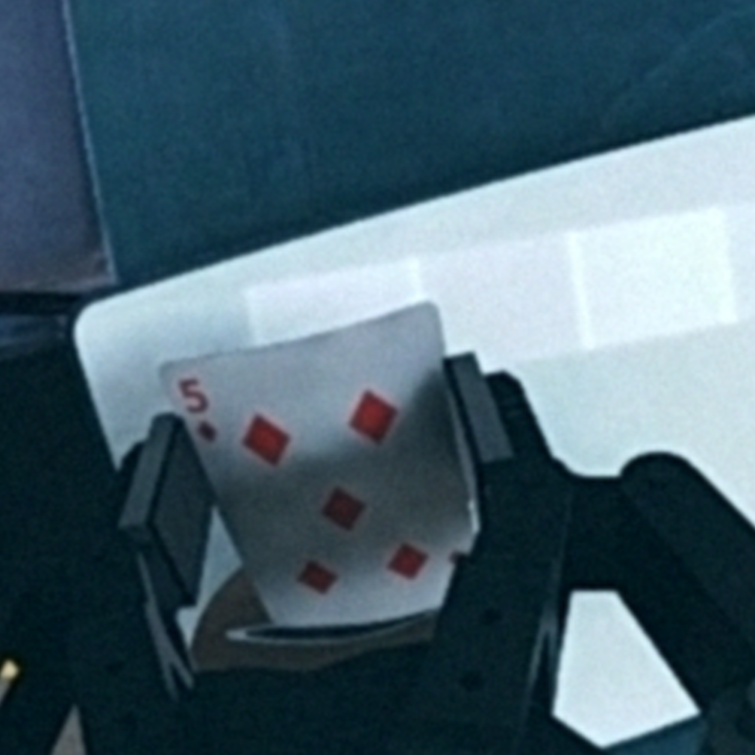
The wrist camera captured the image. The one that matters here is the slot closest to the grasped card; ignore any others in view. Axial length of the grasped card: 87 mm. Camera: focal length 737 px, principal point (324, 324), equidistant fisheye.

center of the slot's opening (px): (348, 627)
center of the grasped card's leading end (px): (377, 616)
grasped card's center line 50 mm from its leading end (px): (336, 480)
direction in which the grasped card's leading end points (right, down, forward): [0.22, 0.84, 0.49]
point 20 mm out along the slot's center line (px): (331, 579)
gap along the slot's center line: 8 mm
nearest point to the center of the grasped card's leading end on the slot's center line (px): (342, 609)
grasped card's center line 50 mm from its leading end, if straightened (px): (335, 471)
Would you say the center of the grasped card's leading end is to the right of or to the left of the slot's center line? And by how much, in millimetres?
right, 8 mm
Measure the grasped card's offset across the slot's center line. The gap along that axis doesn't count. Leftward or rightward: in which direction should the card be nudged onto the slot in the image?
Leftward
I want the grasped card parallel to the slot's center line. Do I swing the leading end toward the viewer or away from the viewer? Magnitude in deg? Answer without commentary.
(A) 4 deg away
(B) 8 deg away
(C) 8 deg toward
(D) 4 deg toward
D
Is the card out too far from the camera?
No
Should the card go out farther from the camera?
Yes
